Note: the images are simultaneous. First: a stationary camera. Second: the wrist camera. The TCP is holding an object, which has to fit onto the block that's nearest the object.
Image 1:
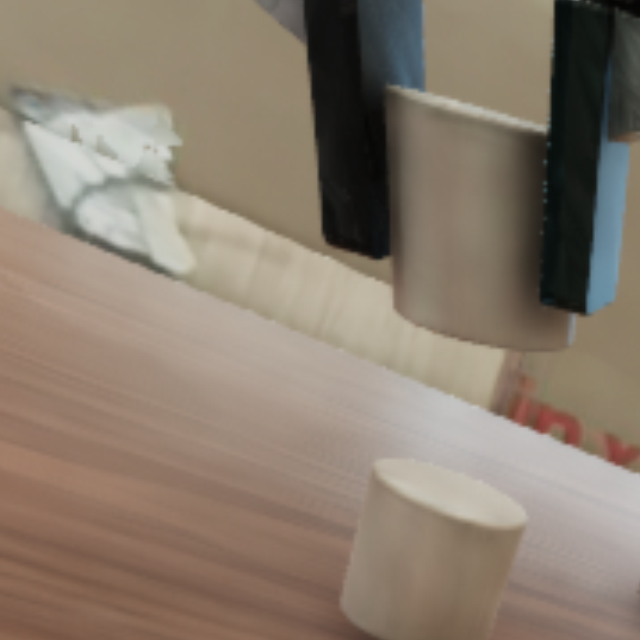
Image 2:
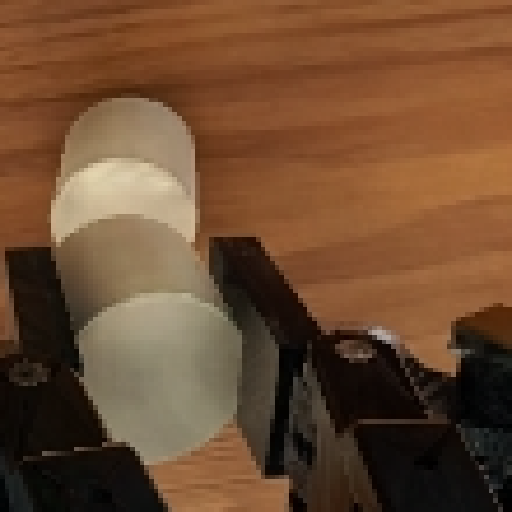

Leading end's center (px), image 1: (486, 326)
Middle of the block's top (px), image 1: (453, 490)
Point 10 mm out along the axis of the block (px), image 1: (466, 441)
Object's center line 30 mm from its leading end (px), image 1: (489, 112)
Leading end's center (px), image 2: (120, 293)
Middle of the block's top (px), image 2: (123, 225)
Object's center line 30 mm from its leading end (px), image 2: (154, 382)
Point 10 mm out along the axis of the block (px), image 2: (122, 252)
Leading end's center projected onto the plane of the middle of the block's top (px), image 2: (125, 201)
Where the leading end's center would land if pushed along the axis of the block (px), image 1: (442, 495)
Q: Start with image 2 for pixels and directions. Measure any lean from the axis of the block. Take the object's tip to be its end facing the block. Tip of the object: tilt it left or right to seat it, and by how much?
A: Right by 11°
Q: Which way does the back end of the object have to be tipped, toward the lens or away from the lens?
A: Away from the lens
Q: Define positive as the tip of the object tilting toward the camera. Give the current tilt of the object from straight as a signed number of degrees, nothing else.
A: -9
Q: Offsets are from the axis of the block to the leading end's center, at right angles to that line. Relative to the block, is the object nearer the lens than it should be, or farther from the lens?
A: Nearer
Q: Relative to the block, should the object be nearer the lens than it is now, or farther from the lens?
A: Farther
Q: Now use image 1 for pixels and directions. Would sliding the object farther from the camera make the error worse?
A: No
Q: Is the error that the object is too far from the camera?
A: No
